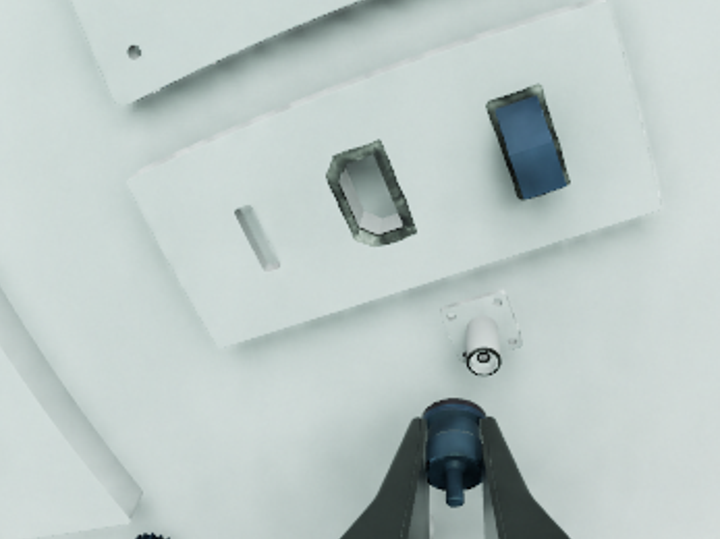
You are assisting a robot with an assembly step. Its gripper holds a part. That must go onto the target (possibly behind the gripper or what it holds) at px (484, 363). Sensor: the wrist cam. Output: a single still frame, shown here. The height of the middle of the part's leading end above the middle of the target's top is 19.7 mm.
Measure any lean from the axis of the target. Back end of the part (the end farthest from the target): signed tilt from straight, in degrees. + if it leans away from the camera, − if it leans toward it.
9°
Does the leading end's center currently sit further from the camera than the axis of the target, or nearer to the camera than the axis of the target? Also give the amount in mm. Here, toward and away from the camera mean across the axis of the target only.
0.6 mm further
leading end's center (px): [454, 419]
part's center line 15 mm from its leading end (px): [454, 475]
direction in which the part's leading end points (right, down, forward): [-0.05, -0.59, 0.81]
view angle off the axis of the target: 35°
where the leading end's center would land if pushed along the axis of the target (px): [454, 365]
